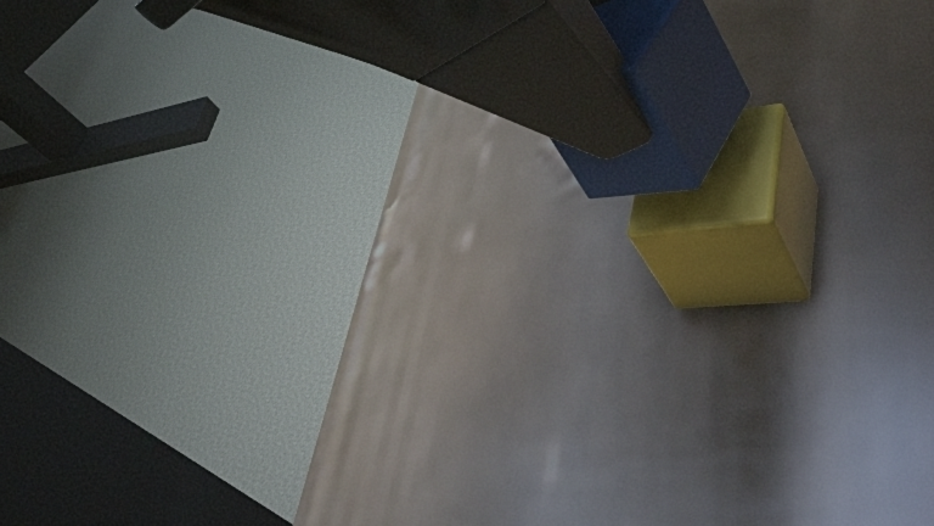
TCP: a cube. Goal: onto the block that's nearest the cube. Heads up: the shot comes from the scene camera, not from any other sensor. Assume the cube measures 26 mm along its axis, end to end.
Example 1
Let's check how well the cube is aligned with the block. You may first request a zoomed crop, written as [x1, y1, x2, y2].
[520, 0, 890, 370]
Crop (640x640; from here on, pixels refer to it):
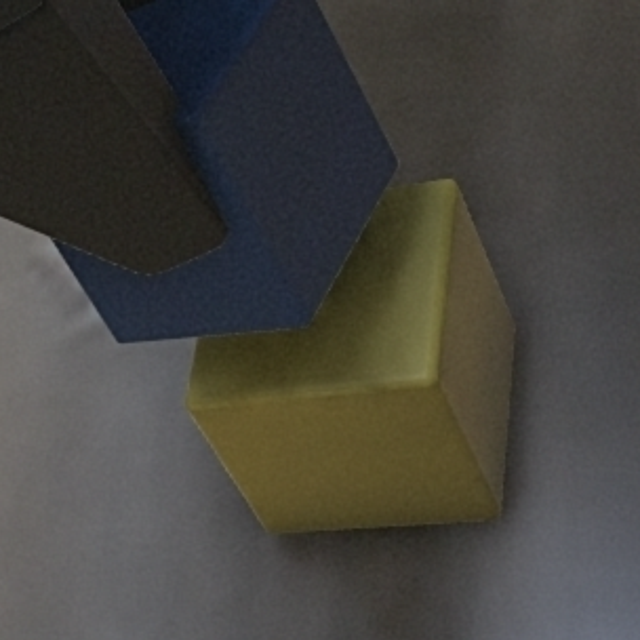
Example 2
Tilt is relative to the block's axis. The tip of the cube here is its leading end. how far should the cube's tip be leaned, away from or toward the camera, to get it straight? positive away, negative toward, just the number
+15.3°
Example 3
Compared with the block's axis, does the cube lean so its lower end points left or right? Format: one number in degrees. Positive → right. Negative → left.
1.2
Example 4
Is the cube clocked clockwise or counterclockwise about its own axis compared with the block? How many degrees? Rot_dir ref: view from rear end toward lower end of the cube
clockwise, 11.5°
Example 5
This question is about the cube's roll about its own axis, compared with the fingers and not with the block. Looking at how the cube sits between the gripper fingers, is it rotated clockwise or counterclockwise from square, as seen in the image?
Clockwise
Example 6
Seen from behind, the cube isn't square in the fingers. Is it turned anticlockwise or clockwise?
clockwise
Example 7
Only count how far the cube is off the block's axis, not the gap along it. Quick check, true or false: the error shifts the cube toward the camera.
False
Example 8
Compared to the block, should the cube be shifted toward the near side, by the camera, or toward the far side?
Toward the near side, 1 mm.
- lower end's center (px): (258,257)
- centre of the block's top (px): (318,290)
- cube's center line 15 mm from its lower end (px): (194,144)
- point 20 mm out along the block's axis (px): (254,167)
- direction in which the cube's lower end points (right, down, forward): [0.52, 0.70, 0.48]
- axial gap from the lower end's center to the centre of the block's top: 8 mm
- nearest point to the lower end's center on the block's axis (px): (294,244)
